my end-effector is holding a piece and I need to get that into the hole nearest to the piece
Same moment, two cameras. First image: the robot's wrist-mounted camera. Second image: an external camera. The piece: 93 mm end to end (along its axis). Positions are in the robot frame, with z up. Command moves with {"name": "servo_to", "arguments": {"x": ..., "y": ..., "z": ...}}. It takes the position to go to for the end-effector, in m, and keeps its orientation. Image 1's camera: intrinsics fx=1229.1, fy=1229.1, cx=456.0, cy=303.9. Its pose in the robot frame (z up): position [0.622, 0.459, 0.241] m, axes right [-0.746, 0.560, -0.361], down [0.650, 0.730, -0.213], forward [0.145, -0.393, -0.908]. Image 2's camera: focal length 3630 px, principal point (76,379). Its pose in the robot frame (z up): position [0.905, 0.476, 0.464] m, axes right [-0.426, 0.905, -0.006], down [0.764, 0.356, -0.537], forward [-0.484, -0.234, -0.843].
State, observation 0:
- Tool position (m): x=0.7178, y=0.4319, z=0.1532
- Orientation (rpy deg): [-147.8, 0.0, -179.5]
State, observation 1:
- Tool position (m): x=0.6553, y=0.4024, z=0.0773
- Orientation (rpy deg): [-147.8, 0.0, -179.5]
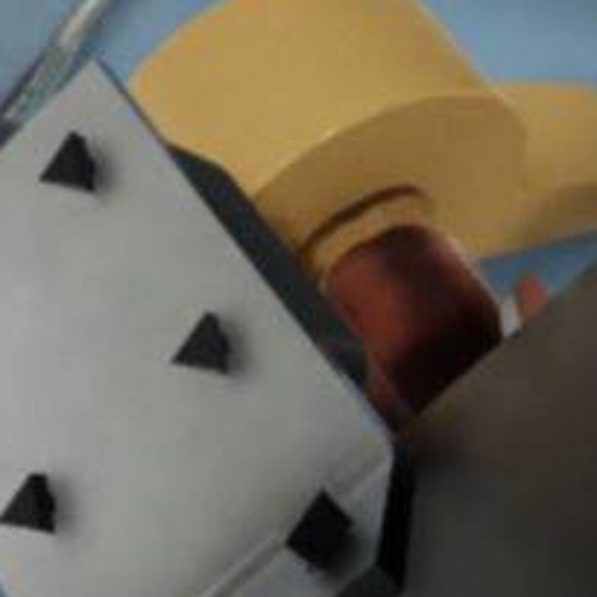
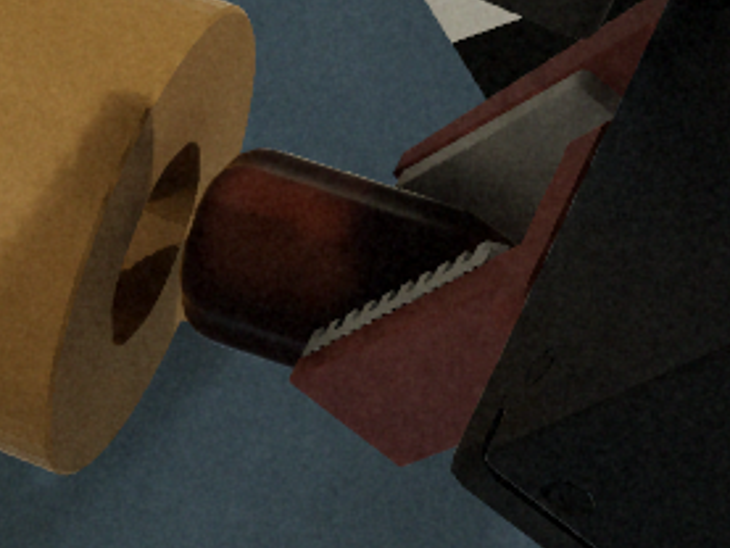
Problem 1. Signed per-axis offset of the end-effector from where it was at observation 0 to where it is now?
x=-0.0625, y=-0.0295, z=-0.0759
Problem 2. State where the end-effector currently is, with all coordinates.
x=0.6553, y=0.4024, z=0.0773
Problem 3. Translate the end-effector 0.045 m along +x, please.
{"name": "servo_to", "arguments": {"x": 0.7003, "y": 0.4024, "z": 0.0773}}
